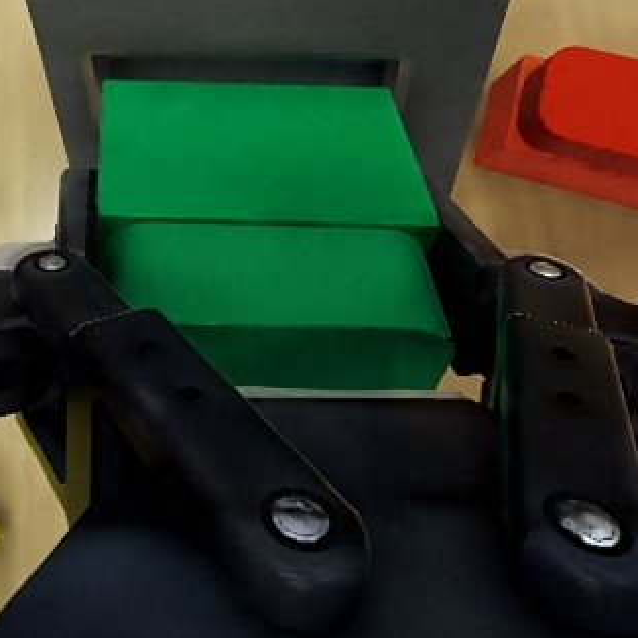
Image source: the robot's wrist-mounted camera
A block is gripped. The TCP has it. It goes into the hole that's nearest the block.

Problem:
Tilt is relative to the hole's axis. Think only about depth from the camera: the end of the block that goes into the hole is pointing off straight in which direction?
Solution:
Away from the camera
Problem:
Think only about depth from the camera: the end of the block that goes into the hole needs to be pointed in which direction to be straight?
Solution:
Toward the camera
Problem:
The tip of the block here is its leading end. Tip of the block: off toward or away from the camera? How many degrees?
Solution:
Away, 6°
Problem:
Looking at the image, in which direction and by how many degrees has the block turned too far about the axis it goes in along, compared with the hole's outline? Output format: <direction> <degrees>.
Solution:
clockwise 8
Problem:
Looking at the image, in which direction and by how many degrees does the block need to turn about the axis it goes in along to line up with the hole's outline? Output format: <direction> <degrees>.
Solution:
counterclockwise 8
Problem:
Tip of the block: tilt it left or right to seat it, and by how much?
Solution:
Right by 8°
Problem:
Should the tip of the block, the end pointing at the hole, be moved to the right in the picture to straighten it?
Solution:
Yes
